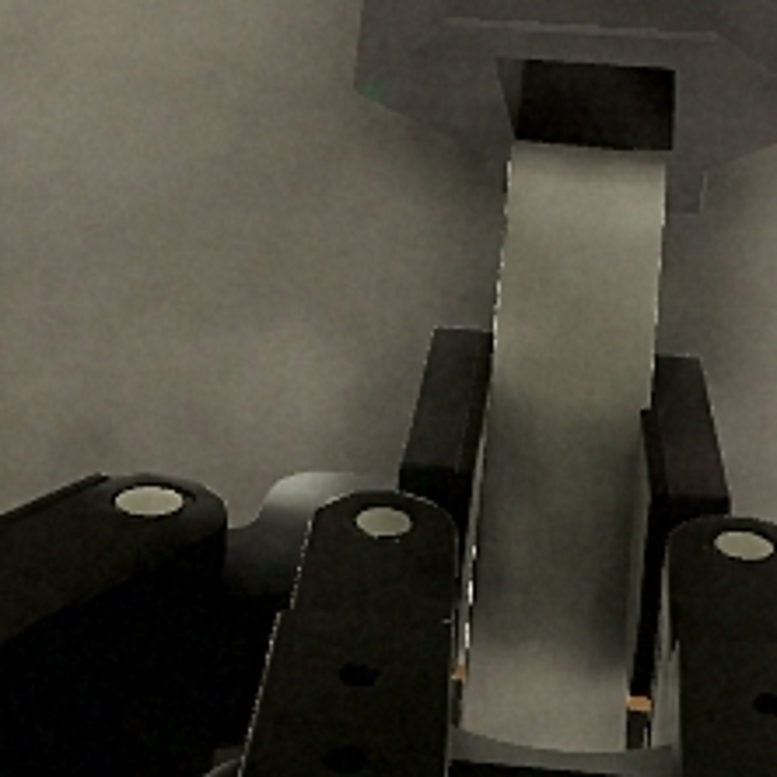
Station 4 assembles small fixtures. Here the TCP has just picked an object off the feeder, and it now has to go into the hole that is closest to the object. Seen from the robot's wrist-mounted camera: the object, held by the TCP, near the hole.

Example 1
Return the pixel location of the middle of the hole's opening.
(589, 107)
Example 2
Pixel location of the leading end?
(583, 168)
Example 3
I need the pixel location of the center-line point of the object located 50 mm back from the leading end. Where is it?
(543, 637)
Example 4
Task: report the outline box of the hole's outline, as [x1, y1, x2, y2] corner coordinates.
[491, 56, 675, 151]
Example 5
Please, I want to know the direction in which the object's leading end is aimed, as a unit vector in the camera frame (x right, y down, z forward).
[0.09, -0.98, 0.18]
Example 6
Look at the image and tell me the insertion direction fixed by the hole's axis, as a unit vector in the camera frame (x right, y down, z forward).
[0.09, -0.98, 0.19]
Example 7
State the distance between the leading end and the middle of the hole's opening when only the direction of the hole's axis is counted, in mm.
2.6 mm
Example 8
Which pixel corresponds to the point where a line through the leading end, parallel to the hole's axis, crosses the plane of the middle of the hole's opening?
(585, 145)
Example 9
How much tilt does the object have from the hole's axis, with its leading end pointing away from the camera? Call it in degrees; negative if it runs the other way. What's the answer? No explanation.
-1
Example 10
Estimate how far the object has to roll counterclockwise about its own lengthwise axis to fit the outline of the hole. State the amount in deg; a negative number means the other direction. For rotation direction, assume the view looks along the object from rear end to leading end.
6
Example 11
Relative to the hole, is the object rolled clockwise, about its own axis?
Yes
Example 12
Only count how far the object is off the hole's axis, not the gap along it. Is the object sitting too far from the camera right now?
Yes
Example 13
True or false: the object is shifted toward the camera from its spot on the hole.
False
